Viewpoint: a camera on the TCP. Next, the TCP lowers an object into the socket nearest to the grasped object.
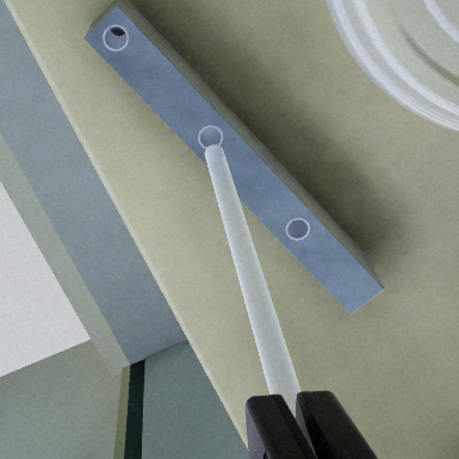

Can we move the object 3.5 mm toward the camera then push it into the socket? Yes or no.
No. Swing the object's rear end 3 deg left and 6 deg toward the camera, pivoting on its leading end. Then make that move, and guide it straight in.
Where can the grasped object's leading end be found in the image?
(214, 153)
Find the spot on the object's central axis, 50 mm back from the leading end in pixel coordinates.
(235, 225)
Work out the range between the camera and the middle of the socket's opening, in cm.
28.3 cm
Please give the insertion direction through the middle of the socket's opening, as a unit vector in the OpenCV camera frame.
[0.07, -0.43, 0.90]
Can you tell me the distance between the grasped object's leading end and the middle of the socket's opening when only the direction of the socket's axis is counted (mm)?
5.8 mm
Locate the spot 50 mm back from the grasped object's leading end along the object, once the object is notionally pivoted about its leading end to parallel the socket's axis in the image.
(223, 208)
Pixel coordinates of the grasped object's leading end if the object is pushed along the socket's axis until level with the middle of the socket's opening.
(213, 148)
